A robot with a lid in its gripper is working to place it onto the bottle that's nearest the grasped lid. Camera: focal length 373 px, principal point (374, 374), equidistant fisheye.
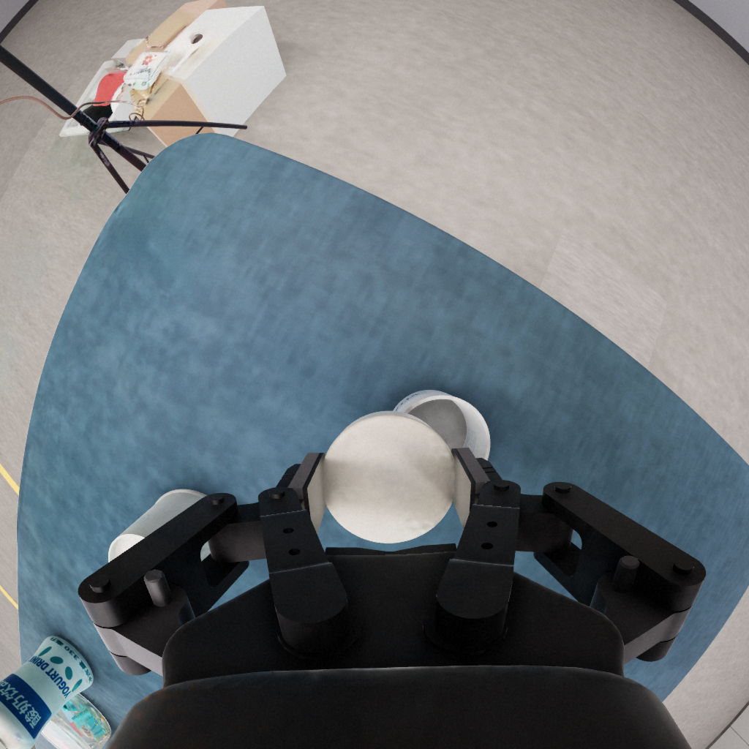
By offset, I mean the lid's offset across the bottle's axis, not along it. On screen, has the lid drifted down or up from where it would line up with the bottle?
Down
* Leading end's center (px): (388, 469)
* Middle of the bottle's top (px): (441, 446)
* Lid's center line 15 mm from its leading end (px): (388, 480)
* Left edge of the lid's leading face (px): (328, 469)
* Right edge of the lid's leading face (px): (448, 469)
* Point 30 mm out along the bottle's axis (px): (453, 461)
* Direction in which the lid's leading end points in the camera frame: [0.03, -0.03, 1.00]

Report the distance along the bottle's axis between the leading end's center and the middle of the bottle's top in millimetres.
Unclear from nearly end-on: roughly 5 to 24 mm. A side view would settle it.
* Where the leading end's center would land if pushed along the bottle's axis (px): (388, 464)
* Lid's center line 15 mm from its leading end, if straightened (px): (389, 479)
